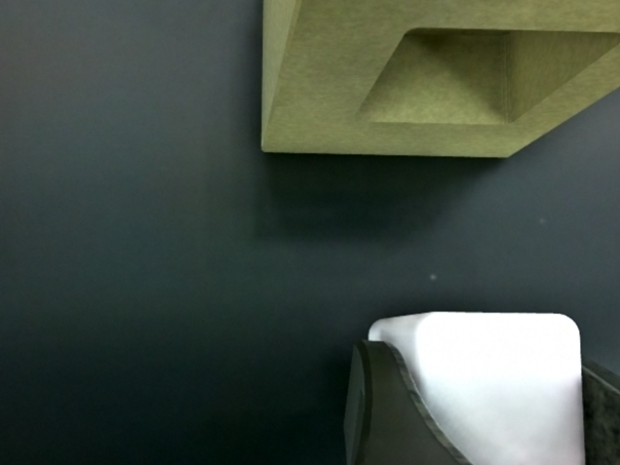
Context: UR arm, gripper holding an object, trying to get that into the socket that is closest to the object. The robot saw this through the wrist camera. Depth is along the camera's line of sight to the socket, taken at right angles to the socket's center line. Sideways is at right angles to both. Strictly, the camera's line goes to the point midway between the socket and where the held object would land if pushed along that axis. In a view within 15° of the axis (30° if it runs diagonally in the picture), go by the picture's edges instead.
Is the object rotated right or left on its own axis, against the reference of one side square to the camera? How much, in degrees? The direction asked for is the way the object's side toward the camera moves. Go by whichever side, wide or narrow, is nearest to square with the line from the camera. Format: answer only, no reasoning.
22° right
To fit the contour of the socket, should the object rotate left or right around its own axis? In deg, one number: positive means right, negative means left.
-1
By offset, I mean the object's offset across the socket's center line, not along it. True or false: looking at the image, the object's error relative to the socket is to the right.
False
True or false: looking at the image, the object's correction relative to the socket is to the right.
True
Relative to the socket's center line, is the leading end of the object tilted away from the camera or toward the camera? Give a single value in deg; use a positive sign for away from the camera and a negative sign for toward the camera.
0
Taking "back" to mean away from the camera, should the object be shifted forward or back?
forward
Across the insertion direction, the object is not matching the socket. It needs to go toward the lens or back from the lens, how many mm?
Toward the lens, 23.1 mm.
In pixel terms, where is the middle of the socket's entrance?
[468, 84]
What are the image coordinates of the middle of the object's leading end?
[460, 316]
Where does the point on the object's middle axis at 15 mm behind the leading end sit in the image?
[462, 400]
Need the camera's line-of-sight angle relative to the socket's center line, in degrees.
68
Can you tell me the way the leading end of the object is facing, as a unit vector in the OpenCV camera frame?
[0.01, -0.99, 0.10]
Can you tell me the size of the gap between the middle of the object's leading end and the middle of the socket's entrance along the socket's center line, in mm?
34.3
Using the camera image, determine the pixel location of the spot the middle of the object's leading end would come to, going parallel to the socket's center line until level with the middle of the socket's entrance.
[456, 134]
